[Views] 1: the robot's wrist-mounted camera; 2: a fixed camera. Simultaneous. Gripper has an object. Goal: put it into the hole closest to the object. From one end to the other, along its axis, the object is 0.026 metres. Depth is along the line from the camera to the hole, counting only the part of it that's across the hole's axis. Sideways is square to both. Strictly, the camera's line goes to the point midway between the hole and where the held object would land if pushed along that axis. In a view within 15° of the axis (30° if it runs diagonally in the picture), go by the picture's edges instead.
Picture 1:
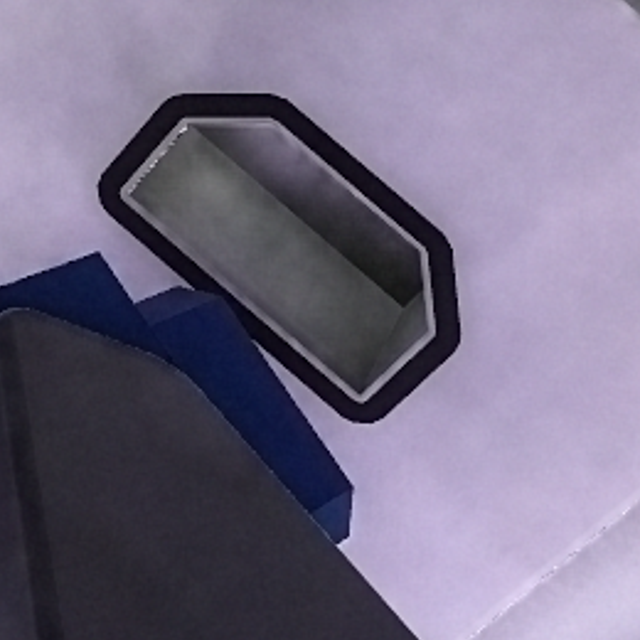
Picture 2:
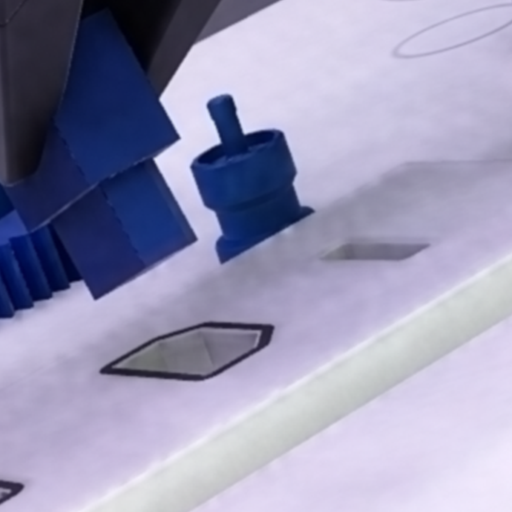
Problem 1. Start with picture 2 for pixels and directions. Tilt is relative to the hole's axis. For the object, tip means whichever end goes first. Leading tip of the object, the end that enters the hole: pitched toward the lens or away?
Toward the lens

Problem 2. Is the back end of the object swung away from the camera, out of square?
Yes

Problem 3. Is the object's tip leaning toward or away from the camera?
It's leaning toward the camera.

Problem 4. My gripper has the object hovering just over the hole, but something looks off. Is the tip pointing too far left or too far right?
Too far right.

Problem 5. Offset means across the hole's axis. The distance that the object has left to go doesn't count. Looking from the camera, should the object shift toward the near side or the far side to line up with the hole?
Far side

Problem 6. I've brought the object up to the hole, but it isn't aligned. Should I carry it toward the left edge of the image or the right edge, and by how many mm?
The right edge, 2 mm

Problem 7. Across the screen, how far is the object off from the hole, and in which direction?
2 mm to the left

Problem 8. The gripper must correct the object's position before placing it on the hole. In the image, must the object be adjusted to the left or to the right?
To the right
